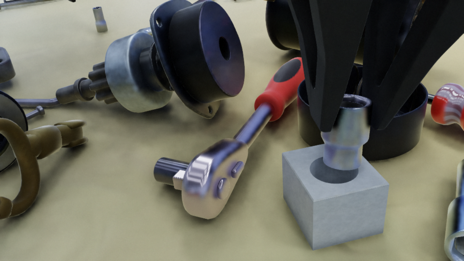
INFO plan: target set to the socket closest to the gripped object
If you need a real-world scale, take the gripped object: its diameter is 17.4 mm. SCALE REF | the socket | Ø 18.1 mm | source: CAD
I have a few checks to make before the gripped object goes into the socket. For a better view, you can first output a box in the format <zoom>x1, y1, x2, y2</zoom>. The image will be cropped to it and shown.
<zoom>280, 80, 410, 210</zoom>
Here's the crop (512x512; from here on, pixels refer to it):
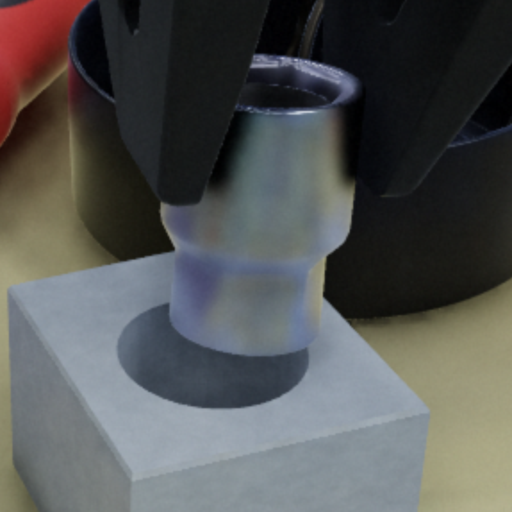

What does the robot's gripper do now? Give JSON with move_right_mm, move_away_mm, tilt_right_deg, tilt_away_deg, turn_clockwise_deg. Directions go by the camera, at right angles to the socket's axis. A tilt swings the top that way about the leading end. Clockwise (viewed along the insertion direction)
{"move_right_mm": -2.9, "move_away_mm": -3.1, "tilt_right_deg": -2, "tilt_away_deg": -9, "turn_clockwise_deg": 0}
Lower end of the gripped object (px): [243, 323]
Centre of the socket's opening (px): [211, 351]
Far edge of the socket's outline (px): [215, 298]
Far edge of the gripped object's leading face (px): [244, 292]
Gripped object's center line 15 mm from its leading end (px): [257, 179]
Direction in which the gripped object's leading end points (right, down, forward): [0.01, 0.93, 0.37]
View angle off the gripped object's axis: 64 degrees
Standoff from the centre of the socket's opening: 1.4 mm
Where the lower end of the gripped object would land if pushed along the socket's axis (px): [243, 334]
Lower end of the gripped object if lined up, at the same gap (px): [212, 339]
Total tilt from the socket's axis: 9 degrees
